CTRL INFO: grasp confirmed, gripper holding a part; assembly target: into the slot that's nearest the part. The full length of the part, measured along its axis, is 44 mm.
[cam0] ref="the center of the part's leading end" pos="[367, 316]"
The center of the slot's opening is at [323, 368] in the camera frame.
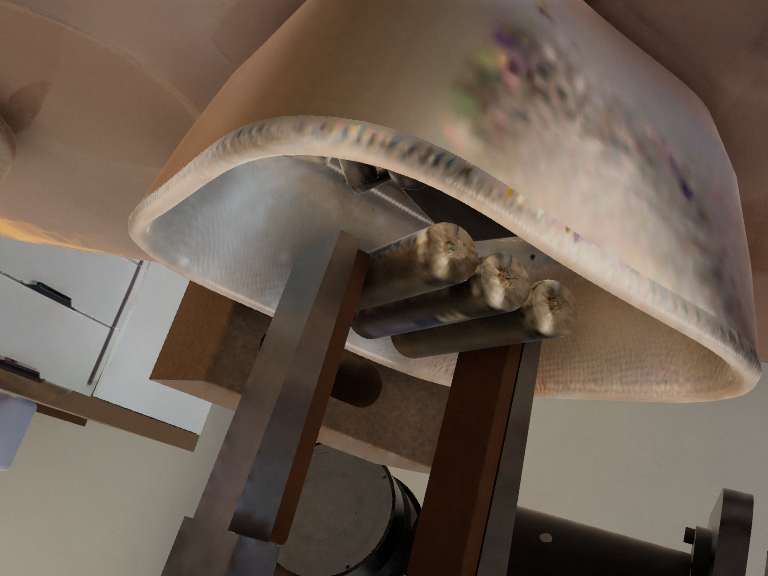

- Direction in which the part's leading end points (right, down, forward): [-0.51, 0.16, 0.84]
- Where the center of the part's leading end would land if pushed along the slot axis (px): [315, 323]
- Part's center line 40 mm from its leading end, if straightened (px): [498, 299]

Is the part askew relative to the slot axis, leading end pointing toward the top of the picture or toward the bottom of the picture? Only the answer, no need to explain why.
Down

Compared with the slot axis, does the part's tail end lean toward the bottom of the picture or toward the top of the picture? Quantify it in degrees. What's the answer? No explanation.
Up, 3°

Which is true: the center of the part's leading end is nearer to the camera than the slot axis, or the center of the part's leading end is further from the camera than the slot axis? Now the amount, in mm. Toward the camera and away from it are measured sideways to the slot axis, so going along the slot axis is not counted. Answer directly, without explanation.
Nearer, 1.3 mm

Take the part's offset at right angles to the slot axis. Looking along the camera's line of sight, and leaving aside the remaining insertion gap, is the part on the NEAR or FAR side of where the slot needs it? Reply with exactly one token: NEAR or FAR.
NEAR

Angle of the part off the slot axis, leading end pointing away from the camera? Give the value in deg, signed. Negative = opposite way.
1

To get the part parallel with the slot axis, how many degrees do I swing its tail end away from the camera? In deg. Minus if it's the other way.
1

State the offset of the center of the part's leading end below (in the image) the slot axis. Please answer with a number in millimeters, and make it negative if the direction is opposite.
-10.3

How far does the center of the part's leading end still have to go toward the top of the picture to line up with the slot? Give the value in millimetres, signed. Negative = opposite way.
-10.3
